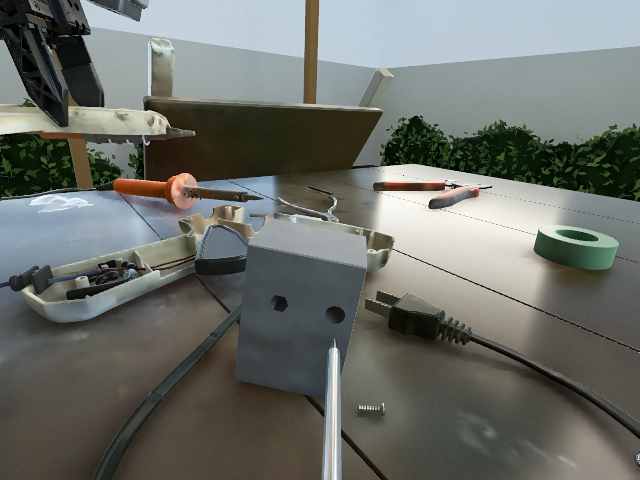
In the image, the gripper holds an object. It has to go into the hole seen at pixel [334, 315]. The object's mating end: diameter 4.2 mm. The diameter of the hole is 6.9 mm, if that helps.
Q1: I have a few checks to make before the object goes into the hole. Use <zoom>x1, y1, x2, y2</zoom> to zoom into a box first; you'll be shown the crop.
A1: <zoom>280, 270, 410, 400</zoom>
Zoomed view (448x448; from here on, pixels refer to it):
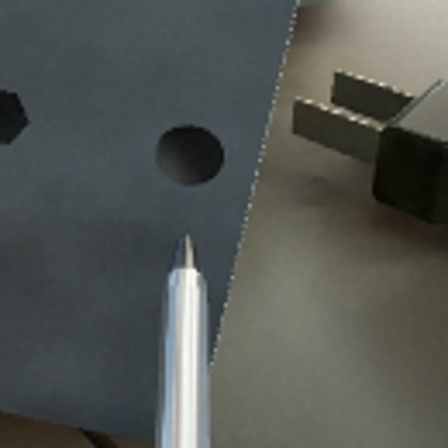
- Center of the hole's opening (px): (189,155)
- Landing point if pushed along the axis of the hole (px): (187,223)
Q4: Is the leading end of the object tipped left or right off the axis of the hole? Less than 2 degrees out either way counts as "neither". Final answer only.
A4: Left
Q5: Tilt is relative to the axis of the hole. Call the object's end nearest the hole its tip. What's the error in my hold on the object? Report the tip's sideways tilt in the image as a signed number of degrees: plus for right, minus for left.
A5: -3.9°
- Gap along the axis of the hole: 2.5 mm
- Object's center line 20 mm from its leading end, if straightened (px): (168,380)
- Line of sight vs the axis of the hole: 31.9 degrees
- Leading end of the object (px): (185,238)
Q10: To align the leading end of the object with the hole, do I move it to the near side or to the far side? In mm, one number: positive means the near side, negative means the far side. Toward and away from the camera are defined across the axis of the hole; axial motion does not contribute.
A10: 8.0
